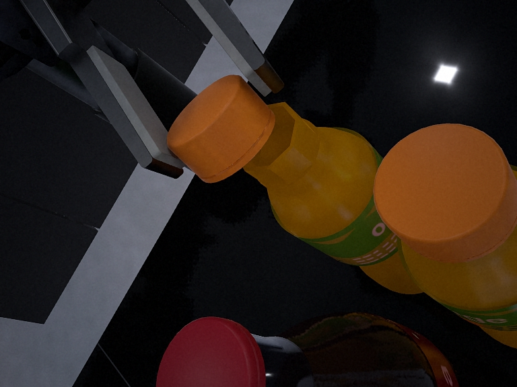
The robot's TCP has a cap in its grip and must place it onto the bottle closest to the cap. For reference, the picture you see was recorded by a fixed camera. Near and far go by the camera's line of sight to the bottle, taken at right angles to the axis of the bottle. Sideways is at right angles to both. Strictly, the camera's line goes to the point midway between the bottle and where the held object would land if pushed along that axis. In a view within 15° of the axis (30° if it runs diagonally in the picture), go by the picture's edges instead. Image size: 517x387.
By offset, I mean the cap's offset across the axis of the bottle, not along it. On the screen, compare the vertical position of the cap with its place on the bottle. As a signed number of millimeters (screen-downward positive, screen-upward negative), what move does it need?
-8.2 mm
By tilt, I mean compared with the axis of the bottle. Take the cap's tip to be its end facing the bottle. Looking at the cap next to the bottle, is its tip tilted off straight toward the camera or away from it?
Its tip is tilted off toward the camera.
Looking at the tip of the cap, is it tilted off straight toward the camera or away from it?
Toward
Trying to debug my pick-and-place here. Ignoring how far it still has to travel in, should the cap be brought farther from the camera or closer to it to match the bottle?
Closer
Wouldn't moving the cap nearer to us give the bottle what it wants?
Yes
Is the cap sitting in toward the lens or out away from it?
out
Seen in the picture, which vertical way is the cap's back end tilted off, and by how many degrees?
Up, 9°
